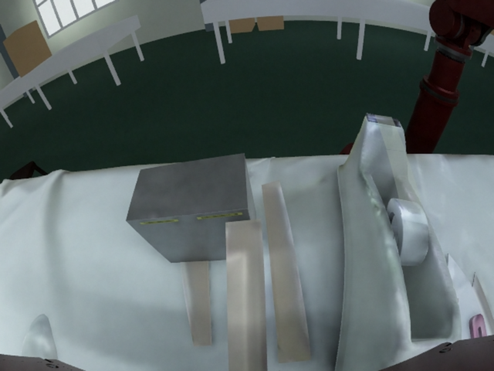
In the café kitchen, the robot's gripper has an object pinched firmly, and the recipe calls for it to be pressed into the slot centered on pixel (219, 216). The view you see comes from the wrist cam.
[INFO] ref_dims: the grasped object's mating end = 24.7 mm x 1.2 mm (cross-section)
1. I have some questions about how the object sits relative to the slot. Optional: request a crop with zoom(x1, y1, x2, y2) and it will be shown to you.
zoom(170, 190, 340, 360)
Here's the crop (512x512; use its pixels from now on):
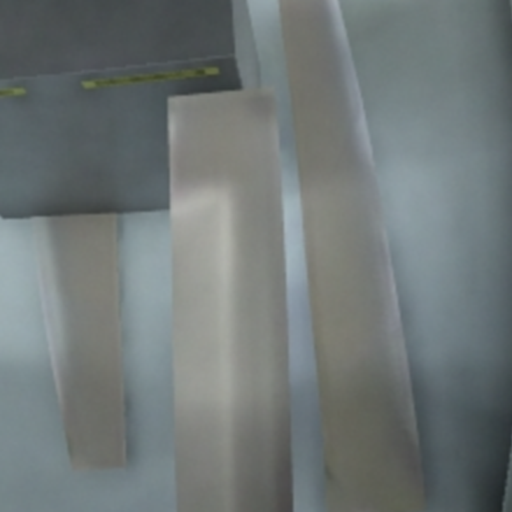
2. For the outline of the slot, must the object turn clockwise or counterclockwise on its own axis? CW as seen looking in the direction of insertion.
counterclockwise
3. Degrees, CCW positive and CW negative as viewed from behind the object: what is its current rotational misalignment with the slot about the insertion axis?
-5.4°
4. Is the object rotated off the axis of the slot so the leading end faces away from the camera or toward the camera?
toward
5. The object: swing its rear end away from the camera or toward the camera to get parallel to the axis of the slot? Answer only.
toward
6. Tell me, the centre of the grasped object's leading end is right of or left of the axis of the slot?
right
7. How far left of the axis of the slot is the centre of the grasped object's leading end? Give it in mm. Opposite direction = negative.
-16
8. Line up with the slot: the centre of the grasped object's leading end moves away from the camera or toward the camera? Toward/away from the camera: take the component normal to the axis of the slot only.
toward
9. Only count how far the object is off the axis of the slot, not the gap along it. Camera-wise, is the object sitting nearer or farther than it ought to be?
farther
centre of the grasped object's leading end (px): (221, 90)
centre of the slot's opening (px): (149, 78)
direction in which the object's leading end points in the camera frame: [-0.05, -0.84, 0.54]
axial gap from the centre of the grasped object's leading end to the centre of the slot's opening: 1 mm
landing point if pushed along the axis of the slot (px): (221, 86)
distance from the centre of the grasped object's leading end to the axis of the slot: 17 mm
